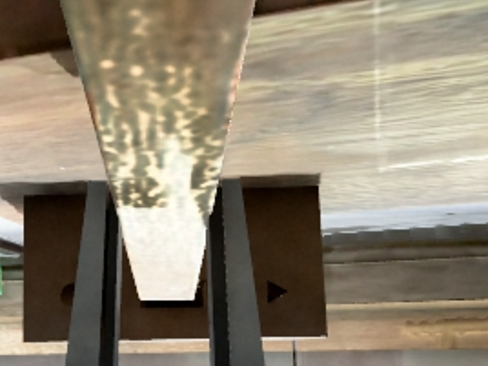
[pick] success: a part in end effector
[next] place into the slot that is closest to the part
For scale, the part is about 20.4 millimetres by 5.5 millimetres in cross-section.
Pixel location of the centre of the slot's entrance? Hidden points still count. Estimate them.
(172, 293)
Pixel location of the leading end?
(166, 293)
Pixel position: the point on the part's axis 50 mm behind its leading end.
(165, 262)
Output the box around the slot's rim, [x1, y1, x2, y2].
[139, 279, 206, 308]
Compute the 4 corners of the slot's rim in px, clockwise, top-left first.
(139, 281), (205, 279), (206, 306), (140, 308)
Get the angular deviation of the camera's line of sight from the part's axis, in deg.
11 degrees
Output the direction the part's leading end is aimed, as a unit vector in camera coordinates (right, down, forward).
[0.05, 0.24, 0.97]
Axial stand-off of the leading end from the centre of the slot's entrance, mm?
Hard to tell when looking along the axis: about 0 to 13 mm. A side view would help.
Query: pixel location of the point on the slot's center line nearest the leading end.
(172, 292)
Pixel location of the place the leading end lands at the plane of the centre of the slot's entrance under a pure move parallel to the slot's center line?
(167, 294)
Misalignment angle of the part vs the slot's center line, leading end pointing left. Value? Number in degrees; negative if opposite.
+1
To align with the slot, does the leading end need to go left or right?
right
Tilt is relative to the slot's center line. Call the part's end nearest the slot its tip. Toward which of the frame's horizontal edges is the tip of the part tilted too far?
Toward the bottom edge
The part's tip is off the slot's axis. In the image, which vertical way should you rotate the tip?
Up
